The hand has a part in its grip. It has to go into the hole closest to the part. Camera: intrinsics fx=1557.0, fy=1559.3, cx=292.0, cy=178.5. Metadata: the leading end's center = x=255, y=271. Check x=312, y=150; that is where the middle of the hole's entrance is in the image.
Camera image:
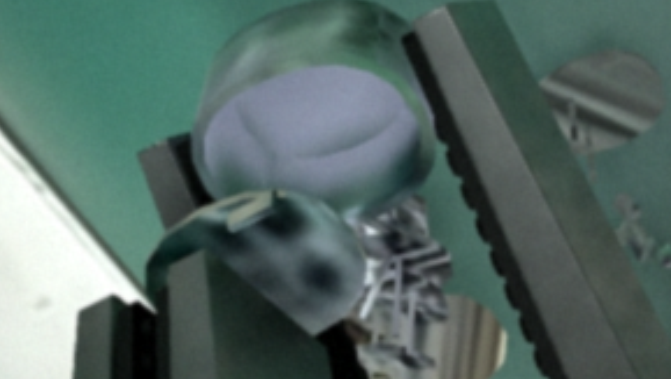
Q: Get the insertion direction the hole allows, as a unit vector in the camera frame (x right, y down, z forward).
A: [0.08, -0.60, 0.80]

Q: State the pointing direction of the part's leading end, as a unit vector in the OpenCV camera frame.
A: [0.07, -0.60, 0.79]

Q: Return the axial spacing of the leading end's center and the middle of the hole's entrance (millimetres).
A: 13

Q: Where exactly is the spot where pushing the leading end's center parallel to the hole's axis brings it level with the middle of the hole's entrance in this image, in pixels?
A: x=266, y=199

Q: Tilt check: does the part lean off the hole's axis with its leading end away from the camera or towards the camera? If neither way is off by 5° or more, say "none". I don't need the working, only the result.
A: none

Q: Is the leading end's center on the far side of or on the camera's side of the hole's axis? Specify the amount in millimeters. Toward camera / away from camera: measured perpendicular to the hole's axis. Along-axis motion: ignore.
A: 8 mm to the far side

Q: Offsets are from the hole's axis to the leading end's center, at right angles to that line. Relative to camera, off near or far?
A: Far
